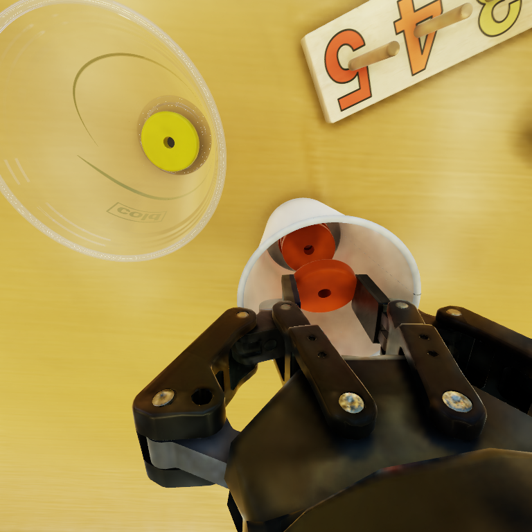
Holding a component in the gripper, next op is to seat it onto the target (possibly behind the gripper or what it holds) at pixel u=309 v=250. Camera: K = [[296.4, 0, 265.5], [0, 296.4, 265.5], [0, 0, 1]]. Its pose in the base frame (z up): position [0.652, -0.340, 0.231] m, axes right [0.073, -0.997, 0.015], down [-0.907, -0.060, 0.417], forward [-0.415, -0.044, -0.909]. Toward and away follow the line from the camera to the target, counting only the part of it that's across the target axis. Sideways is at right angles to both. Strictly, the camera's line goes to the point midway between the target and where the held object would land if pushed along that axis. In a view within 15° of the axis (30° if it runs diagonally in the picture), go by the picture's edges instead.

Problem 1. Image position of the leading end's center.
(321, 281)
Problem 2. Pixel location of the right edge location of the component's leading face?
(353, 272)
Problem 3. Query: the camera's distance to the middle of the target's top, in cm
21.2 cm
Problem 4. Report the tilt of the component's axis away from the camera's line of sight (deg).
49°
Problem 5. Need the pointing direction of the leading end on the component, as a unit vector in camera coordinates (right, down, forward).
[-0.04, -0.70, 0.72]
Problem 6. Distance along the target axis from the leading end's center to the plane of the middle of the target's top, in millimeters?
41.4 mm
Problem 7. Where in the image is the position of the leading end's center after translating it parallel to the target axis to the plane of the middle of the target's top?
(310, 254)
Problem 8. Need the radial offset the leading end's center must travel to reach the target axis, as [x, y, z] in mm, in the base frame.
[3.3, 1.7, 0.0]
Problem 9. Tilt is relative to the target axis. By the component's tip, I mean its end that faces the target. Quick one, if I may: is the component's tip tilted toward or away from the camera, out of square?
Toward
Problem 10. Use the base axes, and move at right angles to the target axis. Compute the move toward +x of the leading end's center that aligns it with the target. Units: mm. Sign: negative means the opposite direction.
3.3
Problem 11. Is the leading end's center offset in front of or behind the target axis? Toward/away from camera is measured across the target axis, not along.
Behind
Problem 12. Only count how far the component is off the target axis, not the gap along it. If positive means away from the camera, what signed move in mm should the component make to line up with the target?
-3.7 mm
